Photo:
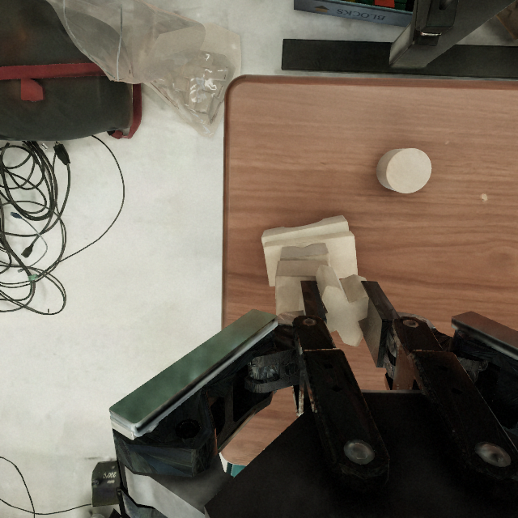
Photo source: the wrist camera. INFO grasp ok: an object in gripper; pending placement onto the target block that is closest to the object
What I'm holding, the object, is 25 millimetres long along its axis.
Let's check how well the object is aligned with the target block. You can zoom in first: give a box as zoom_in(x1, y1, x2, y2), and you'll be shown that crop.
zoom_in(220, 150, 440, 370)
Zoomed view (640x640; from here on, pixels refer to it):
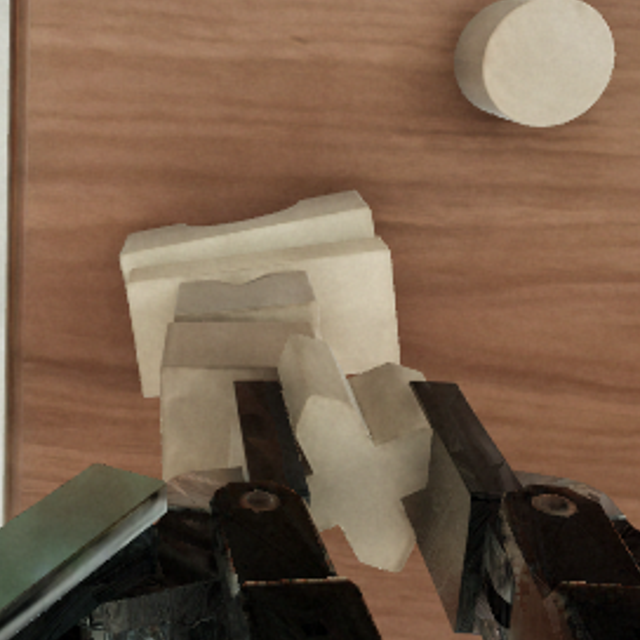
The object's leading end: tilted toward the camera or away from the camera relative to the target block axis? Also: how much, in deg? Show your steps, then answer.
If it were straight, the object would be seen about 21° from end-on
It's seen about 26° from end-on
Its tail end leans 26 - 21 = 5° away from the camera, so its leading end points toward the camera
Final answer: Toward, 5 deg
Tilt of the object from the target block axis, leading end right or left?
Left
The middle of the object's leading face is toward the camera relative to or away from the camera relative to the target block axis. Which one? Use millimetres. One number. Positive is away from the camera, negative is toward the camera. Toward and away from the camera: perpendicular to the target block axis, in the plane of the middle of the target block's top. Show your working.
Leading end at (331, 413), target block at (242, 443)
Gap along the axis ≈ 7.2 mm
Pushed straight on, it lands at (327, 399)
Its miss has a component of 31.1 px toward the camera
Scale that way ≈ 5.31 px/mm
Offset = 31.1 / 5.31 = 5.9 mm
Final answer: -5.9
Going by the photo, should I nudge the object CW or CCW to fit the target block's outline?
Nudge it 20° CCW.
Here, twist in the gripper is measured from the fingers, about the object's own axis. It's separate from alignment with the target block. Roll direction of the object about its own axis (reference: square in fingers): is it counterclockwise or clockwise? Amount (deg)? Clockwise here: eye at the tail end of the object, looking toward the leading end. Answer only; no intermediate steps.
Clockwise, 18 deg
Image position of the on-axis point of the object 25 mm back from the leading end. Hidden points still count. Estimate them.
(356, 486)
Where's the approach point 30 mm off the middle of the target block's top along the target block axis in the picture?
(246, 518)
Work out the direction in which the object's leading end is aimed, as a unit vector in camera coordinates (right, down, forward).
[0.05, -0.34, 0.94]
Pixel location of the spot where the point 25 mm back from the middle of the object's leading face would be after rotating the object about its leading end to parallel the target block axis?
(348, 474)
